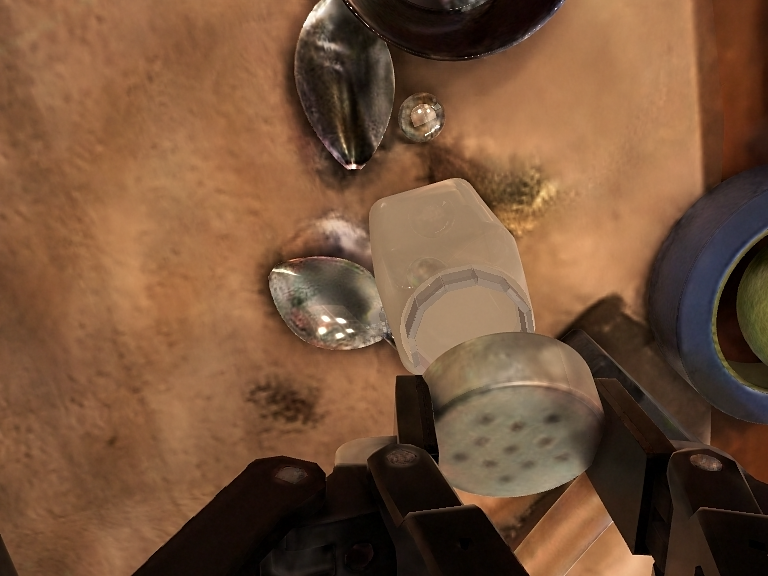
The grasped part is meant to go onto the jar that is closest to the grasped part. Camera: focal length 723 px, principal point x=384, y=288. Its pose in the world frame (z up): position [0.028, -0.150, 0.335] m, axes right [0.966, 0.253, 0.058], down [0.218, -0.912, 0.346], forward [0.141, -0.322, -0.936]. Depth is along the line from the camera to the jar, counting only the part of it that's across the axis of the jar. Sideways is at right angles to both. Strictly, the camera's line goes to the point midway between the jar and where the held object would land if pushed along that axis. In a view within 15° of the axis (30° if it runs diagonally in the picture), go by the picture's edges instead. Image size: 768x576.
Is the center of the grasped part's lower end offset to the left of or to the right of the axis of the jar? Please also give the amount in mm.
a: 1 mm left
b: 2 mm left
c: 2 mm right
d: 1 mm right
c
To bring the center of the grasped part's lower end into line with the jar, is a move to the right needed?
No
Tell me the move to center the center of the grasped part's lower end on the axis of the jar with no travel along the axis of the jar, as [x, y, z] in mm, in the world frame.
[-1.5, -1.0, 0.0]
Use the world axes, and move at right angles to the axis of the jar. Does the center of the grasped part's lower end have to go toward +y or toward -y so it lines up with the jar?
-y
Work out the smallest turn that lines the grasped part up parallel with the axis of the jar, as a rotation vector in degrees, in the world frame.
[-19, -2, 0]
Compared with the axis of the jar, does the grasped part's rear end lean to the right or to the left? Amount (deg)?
10° left
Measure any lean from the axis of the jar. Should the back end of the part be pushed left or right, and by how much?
Right, 10°
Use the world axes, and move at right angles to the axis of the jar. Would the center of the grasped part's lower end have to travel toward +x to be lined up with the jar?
No
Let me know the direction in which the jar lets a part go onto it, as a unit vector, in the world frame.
[0.00, 0.00, -1.00]
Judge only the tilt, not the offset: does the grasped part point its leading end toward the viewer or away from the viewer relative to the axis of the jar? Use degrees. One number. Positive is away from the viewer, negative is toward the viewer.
-16
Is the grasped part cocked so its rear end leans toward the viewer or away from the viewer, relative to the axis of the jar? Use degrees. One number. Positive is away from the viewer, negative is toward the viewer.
16
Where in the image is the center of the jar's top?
x=471, y=339
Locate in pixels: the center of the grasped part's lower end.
x=502, y=392
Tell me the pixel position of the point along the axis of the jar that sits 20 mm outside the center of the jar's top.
x=485, y=372
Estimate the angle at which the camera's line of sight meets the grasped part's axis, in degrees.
48
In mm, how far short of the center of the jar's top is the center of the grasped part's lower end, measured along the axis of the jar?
32 mm
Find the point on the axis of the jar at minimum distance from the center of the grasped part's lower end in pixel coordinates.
x=495, y=394
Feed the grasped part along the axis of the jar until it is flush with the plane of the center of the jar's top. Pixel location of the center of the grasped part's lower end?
x=478, y=336
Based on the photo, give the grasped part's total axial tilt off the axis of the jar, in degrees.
19
